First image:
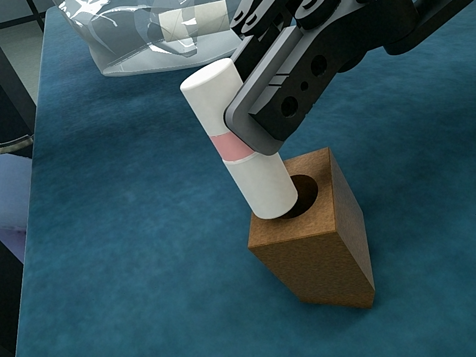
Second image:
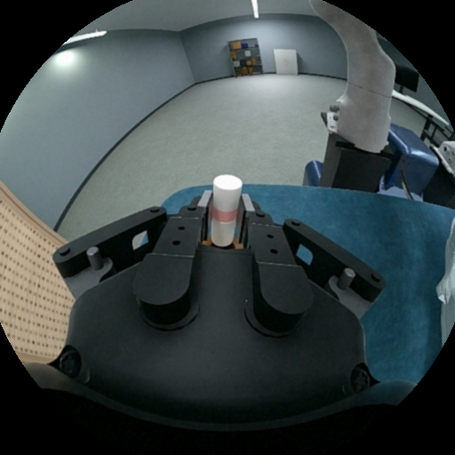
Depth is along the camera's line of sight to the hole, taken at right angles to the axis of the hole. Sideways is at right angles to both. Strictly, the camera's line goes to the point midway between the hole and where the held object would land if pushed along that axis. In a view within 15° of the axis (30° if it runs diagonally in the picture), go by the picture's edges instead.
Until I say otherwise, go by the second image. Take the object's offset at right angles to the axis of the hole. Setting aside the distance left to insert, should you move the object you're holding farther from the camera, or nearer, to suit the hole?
Nearer
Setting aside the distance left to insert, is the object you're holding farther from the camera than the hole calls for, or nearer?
Farther
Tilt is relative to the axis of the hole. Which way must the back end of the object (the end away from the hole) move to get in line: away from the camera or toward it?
Away from the camera
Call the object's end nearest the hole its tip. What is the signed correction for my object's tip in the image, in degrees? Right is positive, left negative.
6°
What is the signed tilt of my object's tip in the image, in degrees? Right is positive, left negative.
-6°
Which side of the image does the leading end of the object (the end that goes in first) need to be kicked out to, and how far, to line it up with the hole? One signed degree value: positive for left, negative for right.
-6°
